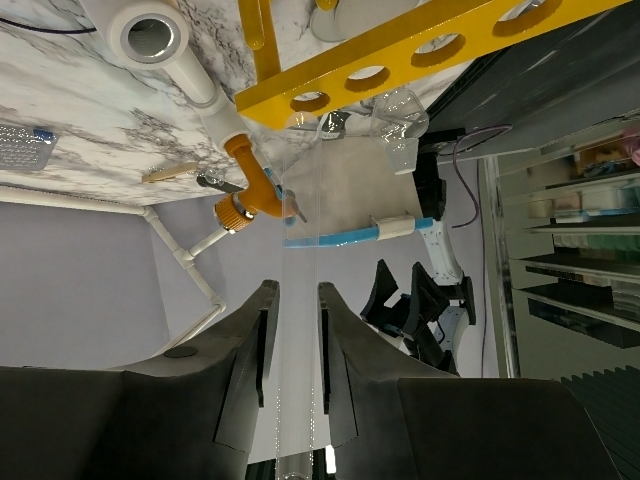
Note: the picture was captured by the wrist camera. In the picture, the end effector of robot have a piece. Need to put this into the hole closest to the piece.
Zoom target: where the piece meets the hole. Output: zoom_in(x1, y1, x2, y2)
zoom_in(200, 20, 410, 230)
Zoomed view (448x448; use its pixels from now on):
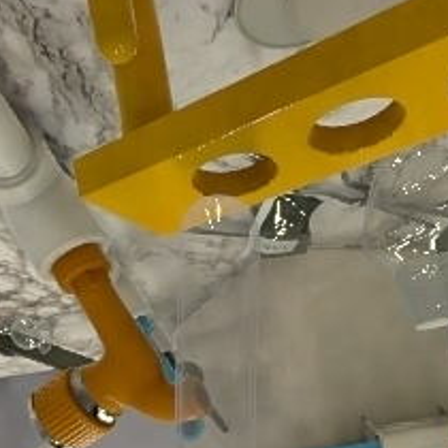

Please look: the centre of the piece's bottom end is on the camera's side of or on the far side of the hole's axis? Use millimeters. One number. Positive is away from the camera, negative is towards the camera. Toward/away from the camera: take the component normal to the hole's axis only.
-7.0

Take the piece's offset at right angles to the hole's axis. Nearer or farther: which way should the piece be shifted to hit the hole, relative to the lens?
Farther

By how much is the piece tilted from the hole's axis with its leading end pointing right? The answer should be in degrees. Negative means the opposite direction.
11

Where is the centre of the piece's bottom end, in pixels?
(220, 198)

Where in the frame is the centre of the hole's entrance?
(235, 177)

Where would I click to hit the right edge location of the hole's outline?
(278, 169)

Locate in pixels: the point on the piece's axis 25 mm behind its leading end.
(218, 302)

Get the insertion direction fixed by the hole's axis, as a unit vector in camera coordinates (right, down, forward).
[-0.16, -0.99, -0.03]

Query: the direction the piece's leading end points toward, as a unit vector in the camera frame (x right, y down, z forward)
[0.03, -1.00, -0.03]

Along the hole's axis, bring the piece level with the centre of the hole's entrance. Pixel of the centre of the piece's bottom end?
(215, 166)
